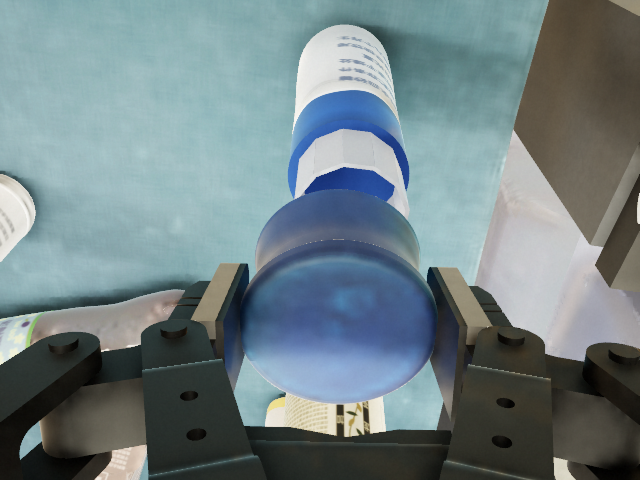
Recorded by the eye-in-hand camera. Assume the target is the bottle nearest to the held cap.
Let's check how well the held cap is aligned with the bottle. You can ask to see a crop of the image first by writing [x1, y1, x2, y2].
[210, 90, 500, 380]
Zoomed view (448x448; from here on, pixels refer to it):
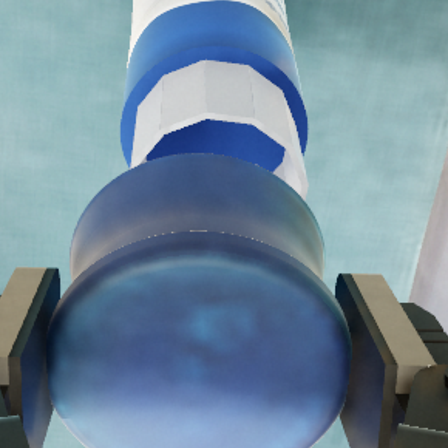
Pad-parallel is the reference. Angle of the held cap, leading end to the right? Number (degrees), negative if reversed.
0
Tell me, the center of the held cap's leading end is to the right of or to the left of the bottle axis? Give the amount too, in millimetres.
left, 4 mm
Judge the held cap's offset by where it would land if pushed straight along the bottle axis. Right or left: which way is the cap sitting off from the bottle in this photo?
left
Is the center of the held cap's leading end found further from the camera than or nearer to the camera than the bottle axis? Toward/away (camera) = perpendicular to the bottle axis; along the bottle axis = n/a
nearer
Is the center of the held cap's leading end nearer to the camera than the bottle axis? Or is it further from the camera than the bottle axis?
nearer
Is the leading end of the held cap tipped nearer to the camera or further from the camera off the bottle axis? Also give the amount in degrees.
further, 1°
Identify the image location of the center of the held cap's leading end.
[197, 264]
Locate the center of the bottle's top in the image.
[216, 195]
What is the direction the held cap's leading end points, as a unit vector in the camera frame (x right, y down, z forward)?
[0.02, -0.53, 0.85]
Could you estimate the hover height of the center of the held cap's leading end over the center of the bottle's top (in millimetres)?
34 mm
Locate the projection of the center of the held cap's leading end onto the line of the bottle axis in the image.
[220, 287]
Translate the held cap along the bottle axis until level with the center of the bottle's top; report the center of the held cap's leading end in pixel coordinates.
[196, 174]
